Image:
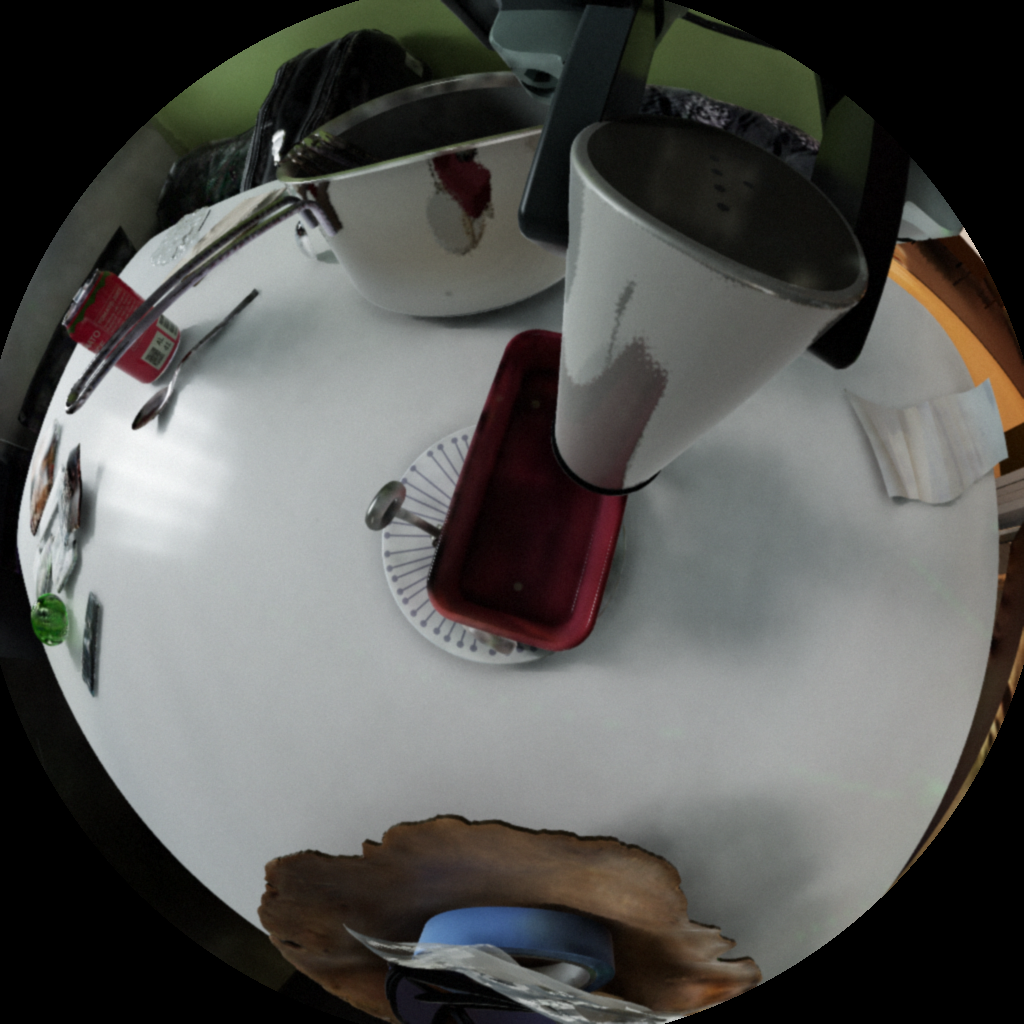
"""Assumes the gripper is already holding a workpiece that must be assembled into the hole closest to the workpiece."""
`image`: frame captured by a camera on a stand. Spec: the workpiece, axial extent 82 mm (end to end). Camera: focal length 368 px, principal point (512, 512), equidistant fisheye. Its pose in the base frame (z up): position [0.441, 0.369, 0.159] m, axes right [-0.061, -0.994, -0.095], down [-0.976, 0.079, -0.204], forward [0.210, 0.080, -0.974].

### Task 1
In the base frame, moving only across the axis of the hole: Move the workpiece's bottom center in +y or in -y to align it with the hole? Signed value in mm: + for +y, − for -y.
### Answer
18.4
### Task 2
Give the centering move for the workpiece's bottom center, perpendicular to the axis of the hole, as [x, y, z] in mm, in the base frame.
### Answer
[-5.4, 18.4, 0.0]
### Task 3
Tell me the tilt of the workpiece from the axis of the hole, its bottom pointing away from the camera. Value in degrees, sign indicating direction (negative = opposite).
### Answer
4
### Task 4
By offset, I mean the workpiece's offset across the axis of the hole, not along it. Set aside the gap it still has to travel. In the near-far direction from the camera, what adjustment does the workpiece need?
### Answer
Move it nearer the camera.
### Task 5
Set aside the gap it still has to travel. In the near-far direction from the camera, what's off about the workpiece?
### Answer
It's too far from the camera.
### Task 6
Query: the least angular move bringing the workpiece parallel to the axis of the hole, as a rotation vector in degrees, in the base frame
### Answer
[0, 5, 0]
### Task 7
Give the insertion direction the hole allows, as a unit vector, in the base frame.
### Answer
[0.00, 0.00, -1.00]
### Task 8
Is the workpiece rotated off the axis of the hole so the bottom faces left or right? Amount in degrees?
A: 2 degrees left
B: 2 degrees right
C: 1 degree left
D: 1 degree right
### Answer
A
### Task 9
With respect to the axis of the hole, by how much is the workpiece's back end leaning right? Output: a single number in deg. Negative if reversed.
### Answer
2
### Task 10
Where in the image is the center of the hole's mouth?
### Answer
(548, 468)
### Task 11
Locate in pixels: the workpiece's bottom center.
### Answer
(610, 437)
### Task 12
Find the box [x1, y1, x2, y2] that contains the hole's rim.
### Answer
[427, 329, 646, 650]
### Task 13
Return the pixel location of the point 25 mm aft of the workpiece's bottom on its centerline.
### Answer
(629, 402)
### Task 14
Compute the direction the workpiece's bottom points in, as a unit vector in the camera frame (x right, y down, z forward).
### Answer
[0.08, 0.12, 0.99]
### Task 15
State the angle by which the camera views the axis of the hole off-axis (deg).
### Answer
19
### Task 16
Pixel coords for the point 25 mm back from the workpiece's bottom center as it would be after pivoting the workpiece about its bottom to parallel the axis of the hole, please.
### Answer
(626, 394)
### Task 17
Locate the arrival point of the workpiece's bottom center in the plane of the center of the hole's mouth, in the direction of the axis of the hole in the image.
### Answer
(606, 446)
